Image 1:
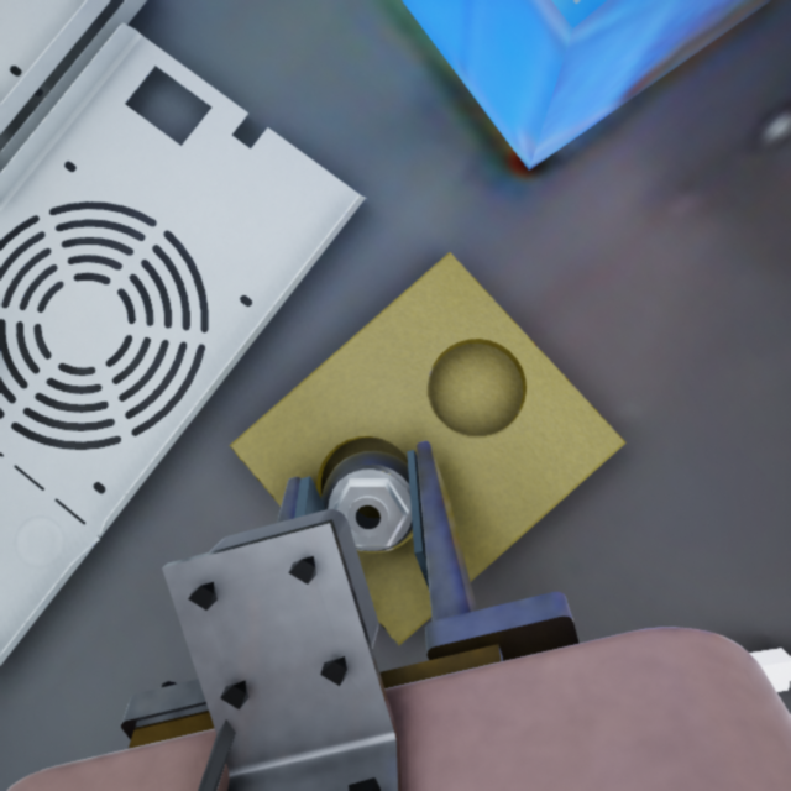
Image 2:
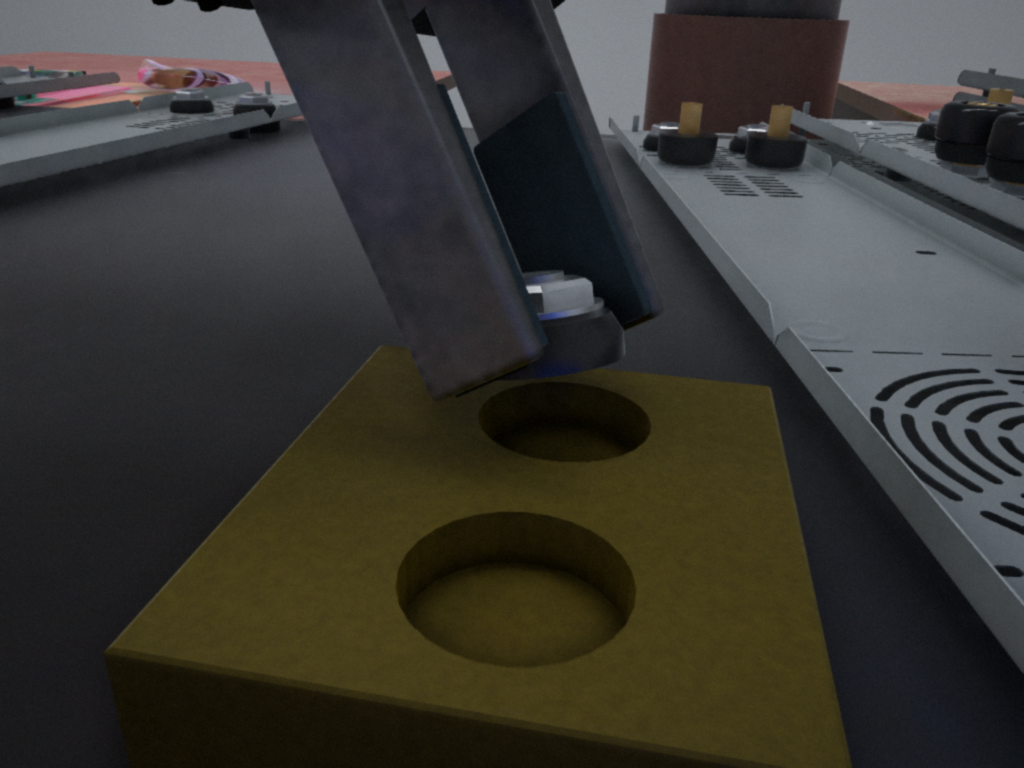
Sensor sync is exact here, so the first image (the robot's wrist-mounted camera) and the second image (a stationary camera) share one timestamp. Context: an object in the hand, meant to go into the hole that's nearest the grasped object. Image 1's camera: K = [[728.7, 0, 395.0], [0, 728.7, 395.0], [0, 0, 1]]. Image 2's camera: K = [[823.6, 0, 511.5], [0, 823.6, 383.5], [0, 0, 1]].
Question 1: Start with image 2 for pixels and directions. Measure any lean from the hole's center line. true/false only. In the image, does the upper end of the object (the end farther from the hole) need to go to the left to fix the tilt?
false
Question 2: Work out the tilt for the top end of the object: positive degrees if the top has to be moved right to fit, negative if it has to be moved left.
+9°
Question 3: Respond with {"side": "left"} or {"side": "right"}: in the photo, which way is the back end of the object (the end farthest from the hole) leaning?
{"side": "left"}
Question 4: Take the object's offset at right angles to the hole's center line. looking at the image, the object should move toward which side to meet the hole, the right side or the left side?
the right side
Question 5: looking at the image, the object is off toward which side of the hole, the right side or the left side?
the left side
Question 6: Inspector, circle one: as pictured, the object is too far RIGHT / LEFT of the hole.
Left
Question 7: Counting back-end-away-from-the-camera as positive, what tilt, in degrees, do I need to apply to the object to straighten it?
-13 degrees
